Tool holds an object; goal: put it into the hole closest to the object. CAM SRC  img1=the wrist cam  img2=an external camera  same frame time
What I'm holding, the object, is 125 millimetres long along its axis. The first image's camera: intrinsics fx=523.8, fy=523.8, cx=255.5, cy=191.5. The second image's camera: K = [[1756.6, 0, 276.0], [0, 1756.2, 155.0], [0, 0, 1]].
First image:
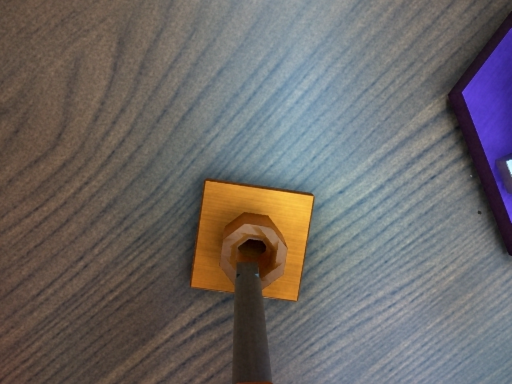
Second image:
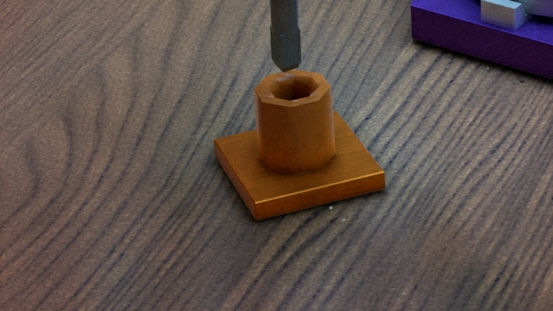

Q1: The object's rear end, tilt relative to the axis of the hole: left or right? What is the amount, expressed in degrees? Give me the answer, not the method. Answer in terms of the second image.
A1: right, 1.7°

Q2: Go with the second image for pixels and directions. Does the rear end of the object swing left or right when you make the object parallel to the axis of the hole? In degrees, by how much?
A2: left, 1.7°

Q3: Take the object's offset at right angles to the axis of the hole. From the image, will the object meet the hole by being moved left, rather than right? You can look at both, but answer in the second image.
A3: No

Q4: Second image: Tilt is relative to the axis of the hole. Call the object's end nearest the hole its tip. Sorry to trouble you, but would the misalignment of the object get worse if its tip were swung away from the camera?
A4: Yes

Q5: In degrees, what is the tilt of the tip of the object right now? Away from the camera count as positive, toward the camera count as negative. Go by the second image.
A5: +3.4°

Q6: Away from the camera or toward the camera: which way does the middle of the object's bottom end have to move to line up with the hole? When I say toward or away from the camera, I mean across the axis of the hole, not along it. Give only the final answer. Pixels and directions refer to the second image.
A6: away

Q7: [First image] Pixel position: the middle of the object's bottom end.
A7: x=247, y=269

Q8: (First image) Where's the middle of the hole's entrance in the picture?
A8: x=253, y=257

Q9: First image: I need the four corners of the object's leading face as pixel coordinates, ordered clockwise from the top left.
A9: x=237, y=260, x=256, y=260, x=256, y=278, x=238, y=278

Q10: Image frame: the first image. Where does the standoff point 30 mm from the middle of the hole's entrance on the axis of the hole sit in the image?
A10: x=255, y=278

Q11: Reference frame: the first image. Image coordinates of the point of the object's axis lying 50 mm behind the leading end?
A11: x=249, y=328

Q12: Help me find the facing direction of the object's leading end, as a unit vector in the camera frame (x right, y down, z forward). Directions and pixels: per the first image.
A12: [-0.03, -0.19, 0.98]

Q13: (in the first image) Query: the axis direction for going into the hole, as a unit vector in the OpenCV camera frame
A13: [-0.03, -0.12, 0.99]

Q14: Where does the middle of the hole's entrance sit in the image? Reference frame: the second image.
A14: x=292, y=87

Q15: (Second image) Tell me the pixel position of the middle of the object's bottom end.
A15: x=286, y=66

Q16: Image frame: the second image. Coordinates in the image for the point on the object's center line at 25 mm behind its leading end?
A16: x=284, y=5

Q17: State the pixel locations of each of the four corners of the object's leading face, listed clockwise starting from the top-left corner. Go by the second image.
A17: x=273, y=65, x=290, y=59, x=300, y=68, x=282, y=74

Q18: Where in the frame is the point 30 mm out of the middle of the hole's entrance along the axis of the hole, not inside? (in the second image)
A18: x=286, y=12

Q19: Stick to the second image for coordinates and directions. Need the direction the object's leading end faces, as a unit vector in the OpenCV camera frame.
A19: [0.04, 0.83, 0.56]

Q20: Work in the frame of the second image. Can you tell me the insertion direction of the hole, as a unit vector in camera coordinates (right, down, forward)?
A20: [0.07, 0.86, 0.51]

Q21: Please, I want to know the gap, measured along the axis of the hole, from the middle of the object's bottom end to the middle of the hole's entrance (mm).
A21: 10.2 mm

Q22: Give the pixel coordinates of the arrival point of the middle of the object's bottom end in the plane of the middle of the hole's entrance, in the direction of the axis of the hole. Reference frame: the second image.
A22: x=288, y=91

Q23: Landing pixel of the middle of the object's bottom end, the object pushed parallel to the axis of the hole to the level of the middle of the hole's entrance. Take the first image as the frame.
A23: x=246, y=262
